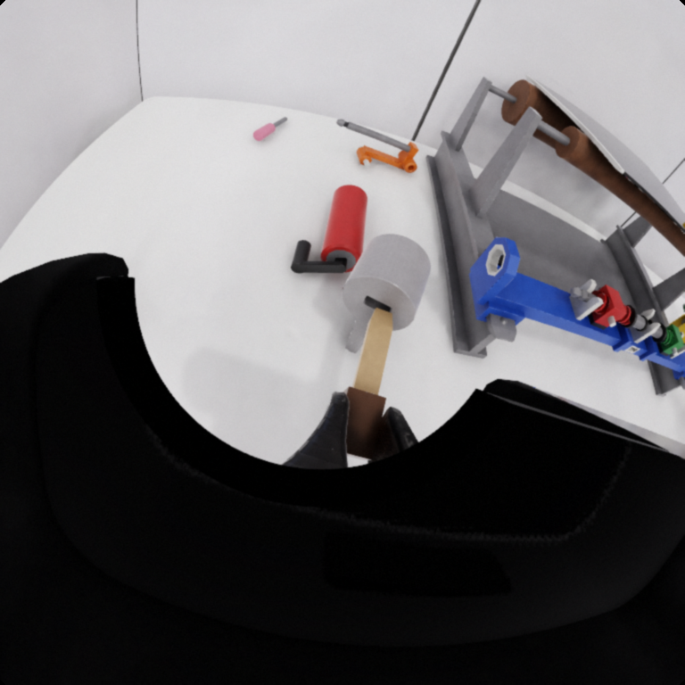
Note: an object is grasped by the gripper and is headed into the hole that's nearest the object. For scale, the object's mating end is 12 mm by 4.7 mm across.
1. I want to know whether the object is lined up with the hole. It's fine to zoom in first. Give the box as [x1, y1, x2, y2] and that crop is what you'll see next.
[320, 270, 450, 400]
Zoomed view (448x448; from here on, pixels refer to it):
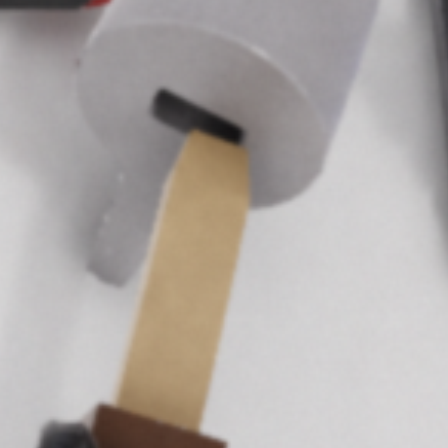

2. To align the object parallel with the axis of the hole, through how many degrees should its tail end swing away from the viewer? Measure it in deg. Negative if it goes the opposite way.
-7

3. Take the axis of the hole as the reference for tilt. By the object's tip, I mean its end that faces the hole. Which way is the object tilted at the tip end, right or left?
Left

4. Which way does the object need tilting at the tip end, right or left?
Right

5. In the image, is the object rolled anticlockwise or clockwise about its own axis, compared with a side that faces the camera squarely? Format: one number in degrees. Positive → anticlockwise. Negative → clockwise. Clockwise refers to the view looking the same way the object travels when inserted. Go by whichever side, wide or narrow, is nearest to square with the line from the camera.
-14

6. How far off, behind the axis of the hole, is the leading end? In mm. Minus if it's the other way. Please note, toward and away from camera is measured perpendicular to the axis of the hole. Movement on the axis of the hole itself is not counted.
0.0

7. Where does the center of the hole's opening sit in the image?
(196, 123)

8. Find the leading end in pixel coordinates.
(218, 140)

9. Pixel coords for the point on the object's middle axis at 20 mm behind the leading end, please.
(191, 260)

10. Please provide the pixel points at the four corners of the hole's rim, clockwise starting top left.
(160, 86), (249, 132), (232, 158), (145, 114)

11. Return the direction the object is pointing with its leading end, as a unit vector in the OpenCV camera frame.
[0.25, -0.88, 0.40]

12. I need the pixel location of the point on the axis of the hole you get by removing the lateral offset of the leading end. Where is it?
(194, 129)

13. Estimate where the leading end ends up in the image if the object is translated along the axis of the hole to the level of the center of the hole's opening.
(221, 134)
